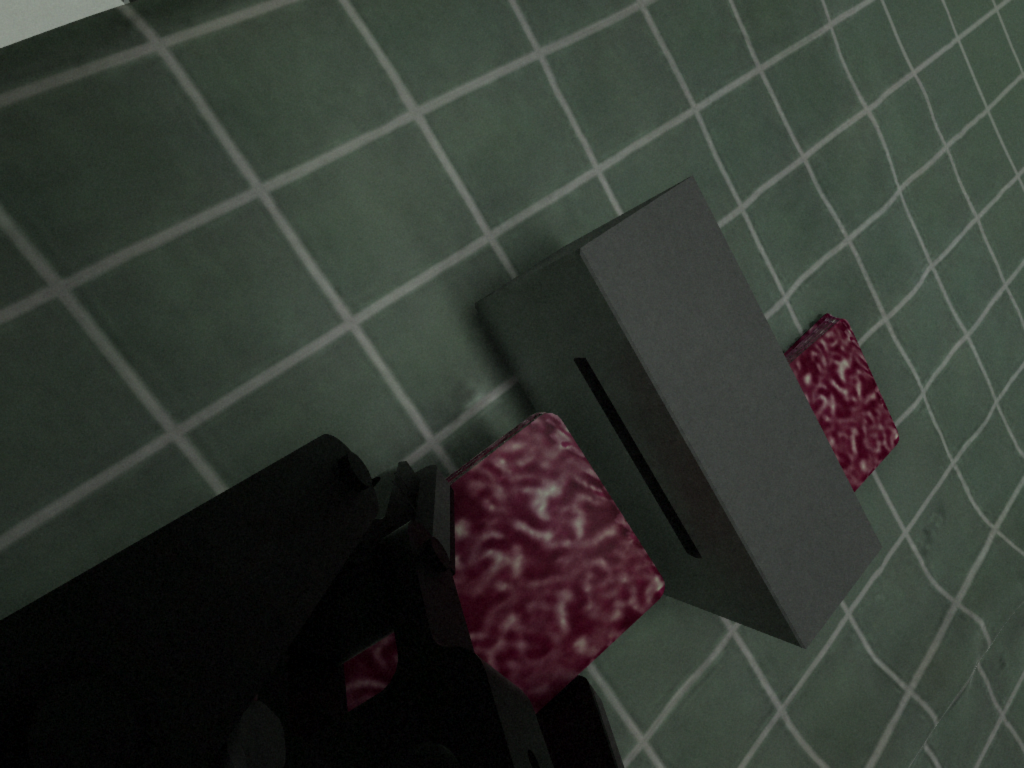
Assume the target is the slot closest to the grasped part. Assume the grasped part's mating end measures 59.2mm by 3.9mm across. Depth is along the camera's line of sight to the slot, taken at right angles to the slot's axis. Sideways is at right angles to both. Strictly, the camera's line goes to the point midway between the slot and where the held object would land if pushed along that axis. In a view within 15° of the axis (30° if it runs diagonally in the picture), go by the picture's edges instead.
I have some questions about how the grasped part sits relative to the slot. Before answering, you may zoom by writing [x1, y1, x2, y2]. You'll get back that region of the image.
[310, 260, 790, 740]
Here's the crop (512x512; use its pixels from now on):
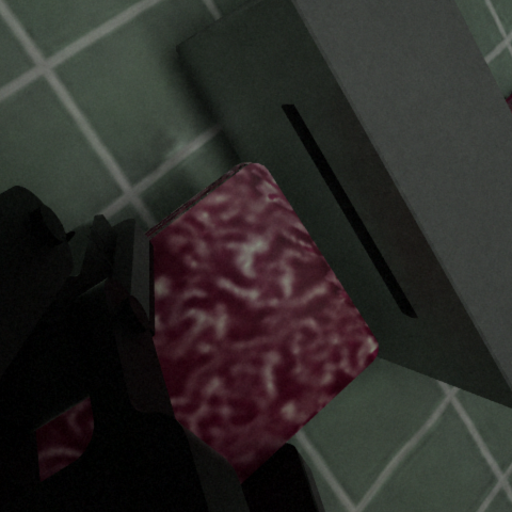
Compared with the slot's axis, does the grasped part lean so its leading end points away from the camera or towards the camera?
towards
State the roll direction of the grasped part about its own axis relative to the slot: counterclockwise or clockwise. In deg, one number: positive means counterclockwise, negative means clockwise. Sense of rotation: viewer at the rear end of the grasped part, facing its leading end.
-3
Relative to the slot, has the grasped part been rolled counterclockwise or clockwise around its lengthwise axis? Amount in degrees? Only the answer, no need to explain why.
clockwise, 3°
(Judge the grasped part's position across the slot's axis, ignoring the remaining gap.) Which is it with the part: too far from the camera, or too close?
Too far from the camera, 5.4 mm.
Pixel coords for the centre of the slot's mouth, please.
[351, 214]
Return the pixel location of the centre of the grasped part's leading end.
[322, 256]
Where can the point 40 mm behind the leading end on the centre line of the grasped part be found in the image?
[183, 371]
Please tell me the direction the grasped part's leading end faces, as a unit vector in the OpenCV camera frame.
[0.79, -0.57, 0.24]
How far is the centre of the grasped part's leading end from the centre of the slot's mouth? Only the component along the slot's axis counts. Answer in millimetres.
10.1 mm
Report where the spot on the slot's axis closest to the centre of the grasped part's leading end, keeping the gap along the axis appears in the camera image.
[321, 241]
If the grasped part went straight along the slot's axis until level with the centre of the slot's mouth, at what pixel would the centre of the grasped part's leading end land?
[350, 230]
